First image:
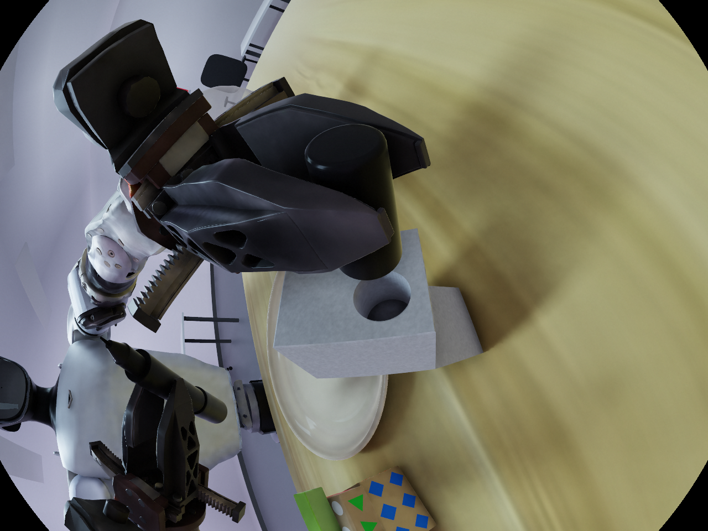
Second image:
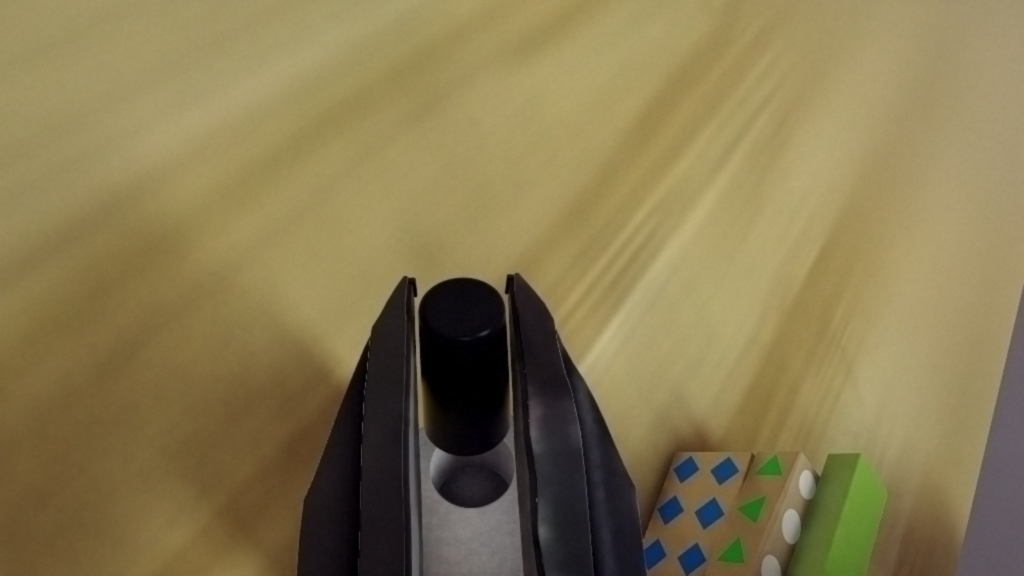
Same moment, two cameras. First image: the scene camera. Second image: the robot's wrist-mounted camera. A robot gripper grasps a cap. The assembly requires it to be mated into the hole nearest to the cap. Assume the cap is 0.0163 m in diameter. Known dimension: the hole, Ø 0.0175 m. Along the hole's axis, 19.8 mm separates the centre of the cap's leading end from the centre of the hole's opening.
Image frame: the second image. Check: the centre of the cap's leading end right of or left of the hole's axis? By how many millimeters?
Left, 0.3 mm
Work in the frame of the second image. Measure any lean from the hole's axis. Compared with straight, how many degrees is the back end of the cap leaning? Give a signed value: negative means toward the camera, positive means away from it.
+6°
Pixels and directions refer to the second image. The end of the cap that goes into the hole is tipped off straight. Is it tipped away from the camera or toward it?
toward
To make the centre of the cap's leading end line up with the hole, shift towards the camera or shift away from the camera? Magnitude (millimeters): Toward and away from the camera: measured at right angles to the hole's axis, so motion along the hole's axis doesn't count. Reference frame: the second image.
Towards, 0.2 mm
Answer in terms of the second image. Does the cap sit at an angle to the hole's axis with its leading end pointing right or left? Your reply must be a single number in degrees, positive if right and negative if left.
-1
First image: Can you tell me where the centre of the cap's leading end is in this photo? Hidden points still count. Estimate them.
(368, 251)
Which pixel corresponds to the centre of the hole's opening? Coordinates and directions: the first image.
(381, 294)
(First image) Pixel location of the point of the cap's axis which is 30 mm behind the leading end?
(344, 144)
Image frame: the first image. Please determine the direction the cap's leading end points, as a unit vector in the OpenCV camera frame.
[0.17, 0.55, 0.82]
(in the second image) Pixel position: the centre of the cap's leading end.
(467, 419)
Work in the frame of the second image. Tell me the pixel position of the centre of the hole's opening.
(472, 467)
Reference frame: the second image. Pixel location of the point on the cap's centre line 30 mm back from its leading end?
(461, 307)
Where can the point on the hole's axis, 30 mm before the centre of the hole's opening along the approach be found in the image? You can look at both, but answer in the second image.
(467, 391)
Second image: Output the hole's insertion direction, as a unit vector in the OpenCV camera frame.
[-0.01, 0.63, 0.78]
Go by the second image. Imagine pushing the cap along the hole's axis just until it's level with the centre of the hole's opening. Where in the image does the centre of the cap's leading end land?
(470, 466)
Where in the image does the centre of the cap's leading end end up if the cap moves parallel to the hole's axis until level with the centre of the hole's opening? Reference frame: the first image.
(382, 293)
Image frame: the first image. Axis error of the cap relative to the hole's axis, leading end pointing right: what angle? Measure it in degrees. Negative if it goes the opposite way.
-4
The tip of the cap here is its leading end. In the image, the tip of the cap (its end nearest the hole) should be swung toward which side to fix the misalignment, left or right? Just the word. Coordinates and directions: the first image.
right
